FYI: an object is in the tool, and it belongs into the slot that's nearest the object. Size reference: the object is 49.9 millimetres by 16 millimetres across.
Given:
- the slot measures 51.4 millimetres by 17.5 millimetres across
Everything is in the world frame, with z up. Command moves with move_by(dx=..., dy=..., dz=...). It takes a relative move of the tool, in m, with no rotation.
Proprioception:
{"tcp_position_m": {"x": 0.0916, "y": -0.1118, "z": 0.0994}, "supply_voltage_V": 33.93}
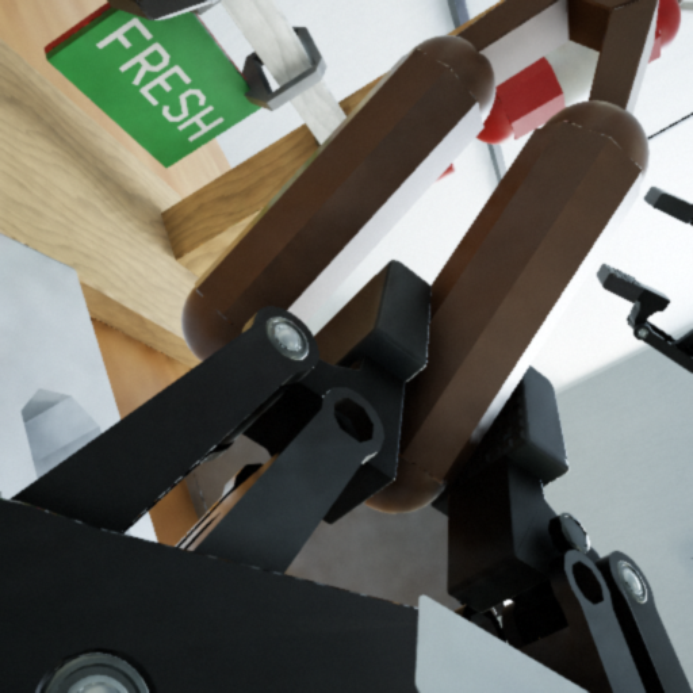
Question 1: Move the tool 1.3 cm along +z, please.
move_by(dx=0.0000, dy=0.0000, dz=0.0130)
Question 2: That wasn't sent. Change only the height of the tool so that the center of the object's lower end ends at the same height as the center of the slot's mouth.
move_by(dx=0.0000, dy=0.0000, dz=-0.0311)
